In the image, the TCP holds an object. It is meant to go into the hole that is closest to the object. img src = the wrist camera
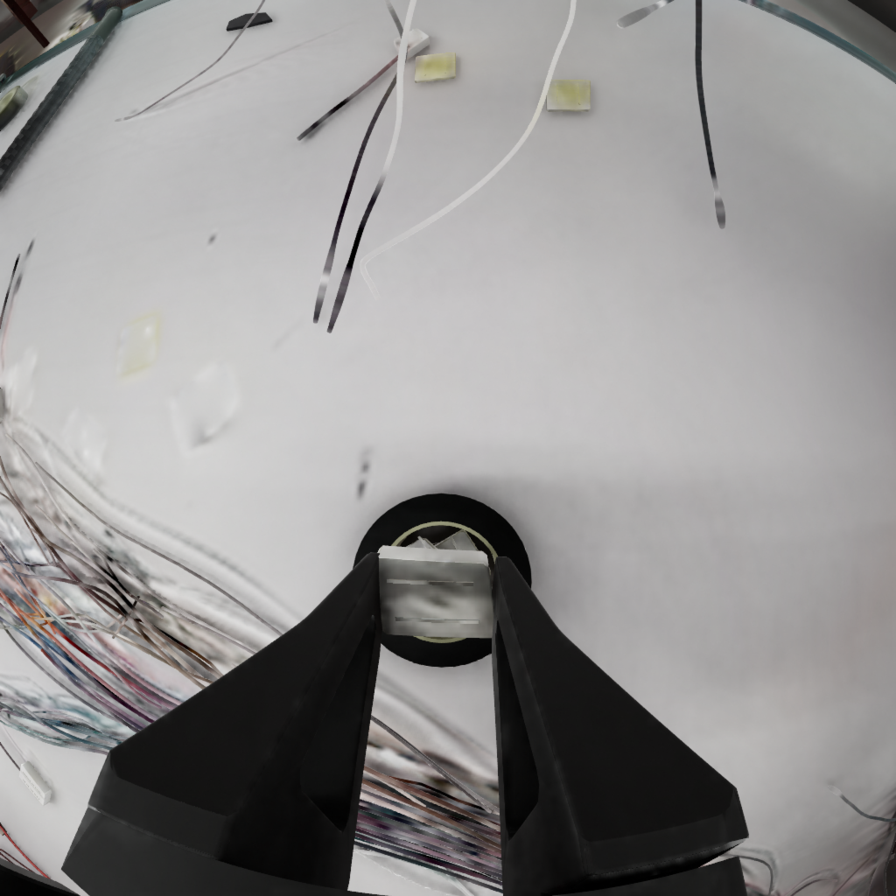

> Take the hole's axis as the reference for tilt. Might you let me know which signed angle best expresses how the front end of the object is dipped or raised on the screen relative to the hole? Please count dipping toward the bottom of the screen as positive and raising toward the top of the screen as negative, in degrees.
-14°
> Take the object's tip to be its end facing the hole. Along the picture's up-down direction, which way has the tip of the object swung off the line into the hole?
Upward
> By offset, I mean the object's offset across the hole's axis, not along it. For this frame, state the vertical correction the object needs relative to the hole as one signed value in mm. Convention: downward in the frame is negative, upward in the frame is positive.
-5 mm
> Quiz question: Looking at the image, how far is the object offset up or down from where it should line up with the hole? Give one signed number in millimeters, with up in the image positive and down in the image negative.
+5 mm
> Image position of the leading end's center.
(438, 585)
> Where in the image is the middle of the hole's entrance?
(441, 583)
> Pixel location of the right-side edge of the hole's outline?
(500, 583)
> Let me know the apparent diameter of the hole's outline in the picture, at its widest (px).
118
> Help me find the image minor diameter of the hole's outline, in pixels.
113
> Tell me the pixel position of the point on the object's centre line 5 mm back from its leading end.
(437, 594)
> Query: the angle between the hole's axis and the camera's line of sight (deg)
11
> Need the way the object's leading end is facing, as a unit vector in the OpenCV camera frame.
[0.03, -0.14, 0.99]
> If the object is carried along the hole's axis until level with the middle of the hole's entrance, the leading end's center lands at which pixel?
(443, 567)
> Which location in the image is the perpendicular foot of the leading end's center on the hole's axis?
(436, 605)
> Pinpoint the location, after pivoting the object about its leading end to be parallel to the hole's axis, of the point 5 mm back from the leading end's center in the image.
(437, 589)
